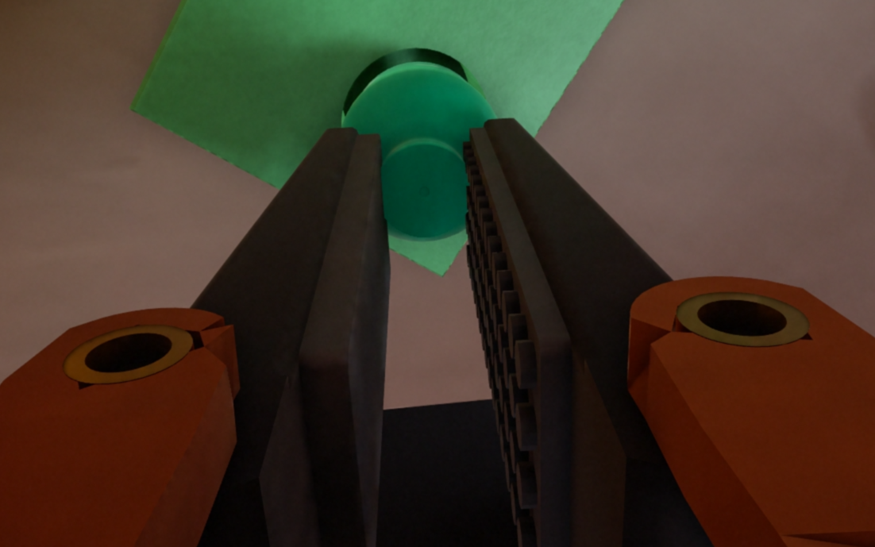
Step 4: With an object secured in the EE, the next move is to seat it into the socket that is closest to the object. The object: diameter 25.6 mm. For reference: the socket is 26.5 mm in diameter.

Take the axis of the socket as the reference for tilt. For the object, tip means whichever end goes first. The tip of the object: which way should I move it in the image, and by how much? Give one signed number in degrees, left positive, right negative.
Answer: 4°
